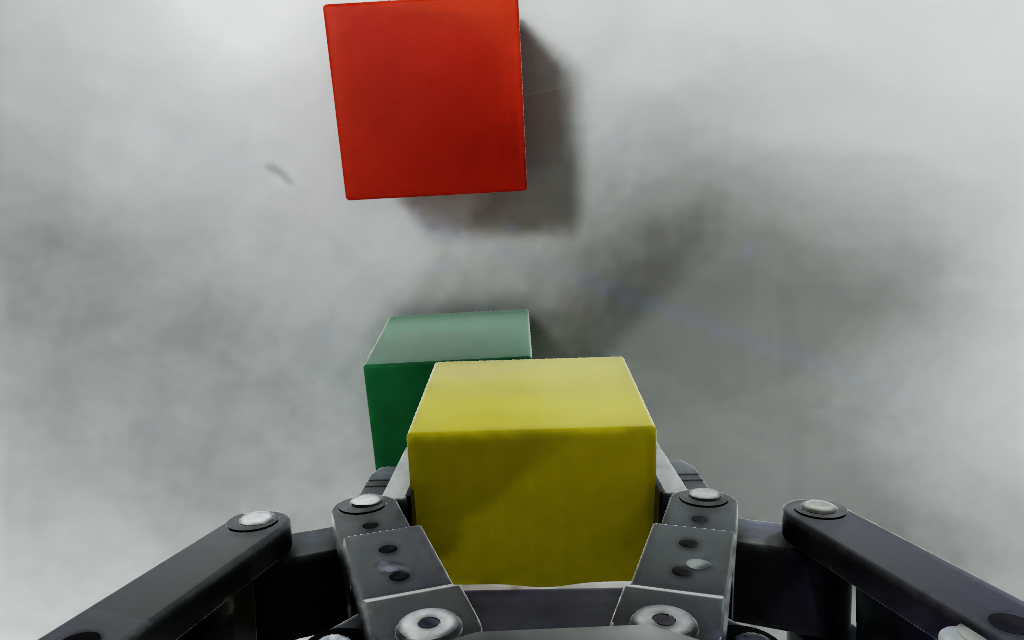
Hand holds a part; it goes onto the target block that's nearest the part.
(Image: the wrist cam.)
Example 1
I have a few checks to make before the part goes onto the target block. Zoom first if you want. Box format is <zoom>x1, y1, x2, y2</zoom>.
<zoom>230, 90, 780, 640</zoom>
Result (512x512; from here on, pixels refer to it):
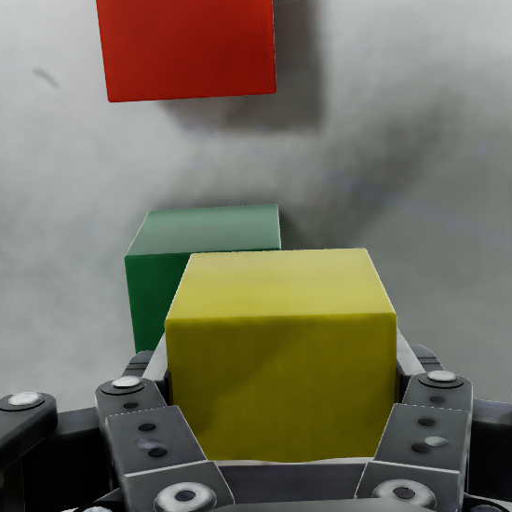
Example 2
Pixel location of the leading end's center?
(280, 331)
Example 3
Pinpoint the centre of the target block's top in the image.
(208, 324)
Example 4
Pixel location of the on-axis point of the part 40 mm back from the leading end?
(282, 401)
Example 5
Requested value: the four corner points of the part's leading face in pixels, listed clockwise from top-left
(190, 252), (366, 247), (366, 406), (200, 411)
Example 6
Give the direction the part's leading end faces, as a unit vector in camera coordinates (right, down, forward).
[0.01, -0.24, 0.97]
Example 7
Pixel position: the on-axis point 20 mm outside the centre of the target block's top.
(203, 355)
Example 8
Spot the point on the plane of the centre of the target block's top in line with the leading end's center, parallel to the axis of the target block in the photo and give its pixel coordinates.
(279, 300)
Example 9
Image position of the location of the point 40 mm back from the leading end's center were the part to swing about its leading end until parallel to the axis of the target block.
(285, 411)
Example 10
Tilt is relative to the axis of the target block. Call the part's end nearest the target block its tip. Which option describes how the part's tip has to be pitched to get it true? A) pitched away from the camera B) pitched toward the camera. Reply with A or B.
B
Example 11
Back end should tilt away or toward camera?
away
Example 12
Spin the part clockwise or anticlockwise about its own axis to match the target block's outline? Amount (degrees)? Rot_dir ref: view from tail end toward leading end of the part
anticlockwise, 1.1 degrees
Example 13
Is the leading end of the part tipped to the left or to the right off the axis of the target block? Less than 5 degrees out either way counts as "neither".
neither
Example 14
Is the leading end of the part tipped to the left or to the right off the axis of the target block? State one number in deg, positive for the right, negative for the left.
1.1
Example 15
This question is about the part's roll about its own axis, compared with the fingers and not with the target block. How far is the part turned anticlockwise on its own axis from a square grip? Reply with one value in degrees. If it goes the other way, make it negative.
0.4
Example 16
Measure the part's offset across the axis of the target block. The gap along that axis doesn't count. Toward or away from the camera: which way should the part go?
Away from the camera
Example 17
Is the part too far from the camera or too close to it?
Too close to the camera, by 9.7 mm.
